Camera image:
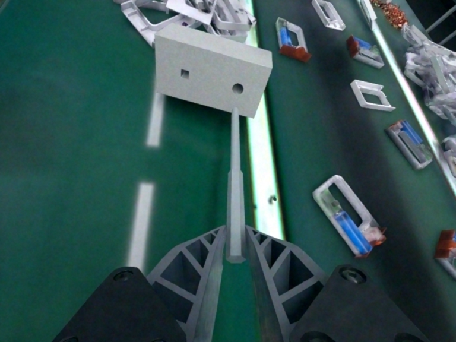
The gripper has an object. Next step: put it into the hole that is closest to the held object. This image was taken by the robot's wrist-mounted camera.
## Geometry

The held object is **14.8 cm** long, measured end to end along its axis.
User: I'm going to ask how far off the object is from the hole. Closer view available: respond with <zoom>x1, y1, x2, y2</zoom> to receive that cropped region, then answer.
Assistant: <zoom>170, 50, 270, 150</zoom>
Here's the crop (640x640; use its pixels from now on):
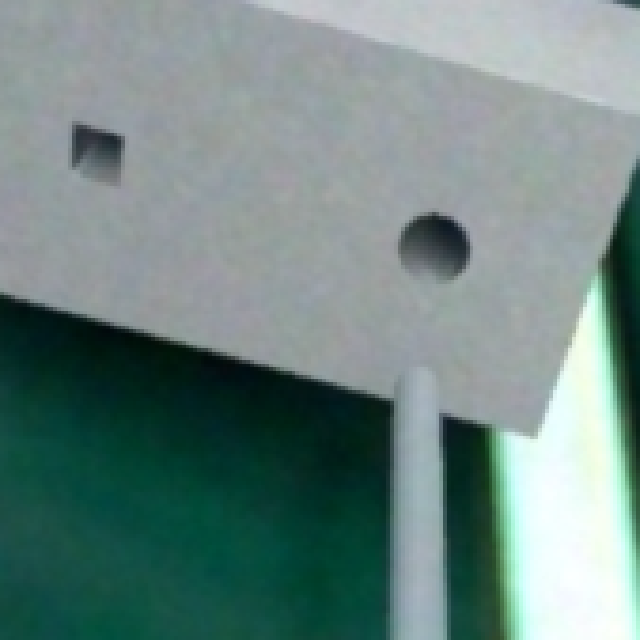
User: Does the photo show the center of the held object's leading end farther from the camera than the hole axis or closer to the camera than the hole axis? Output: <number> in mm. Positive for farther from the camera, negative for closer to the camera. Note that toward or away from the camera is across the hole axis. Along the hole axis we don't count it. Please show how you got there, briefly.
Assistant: Leading end at (416, 387), hole at (434, 249)
Gap along the axis ≈ 29.4 mm
Pushed straight in, it lands at (434, 301)
Its miss has a component of 51.0 px farther from the camera
Scale that way ≈ 5.73 px/mm
Offset = 51.0 / 5.73 = 8.9 mm
Answer: 8.9
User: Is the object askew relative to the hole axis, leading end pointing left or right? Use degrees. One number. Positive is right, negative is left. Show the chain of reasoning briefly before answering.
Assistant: Leading end at (416, 387)
50 mm back along its center line: (417, 575)
If it were straight, that would be at (375, 580)
The difference has a component of 39.7 px right
At about 7.74 px/mm, that's 39.7 / 7.74 = 5.1 mm
Its back end leans asin(5.1 / 50) = 6° that way, so its leading end points left
Answer: -6
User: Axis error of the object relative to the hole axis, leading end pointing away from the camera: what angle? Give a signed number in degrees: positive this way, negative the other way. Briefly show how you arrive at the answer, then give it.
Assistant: Leading end at (416, 387)
50 mm back along its center line: (417, 575)
If it were straight, that would be at (375, 580)
The difference has a component of 12.1 px closer to the camera
At about 6.23 px/mm, that's 12.1 / 6.23 = 1.9 mm
Its back end leans asin(1.9 / 50) = 2° that way, so its leading end points farther from the camera
Answer: 2
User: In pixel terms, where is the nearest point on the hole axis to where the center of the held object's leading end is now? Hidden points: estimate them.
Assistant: (415, 332)
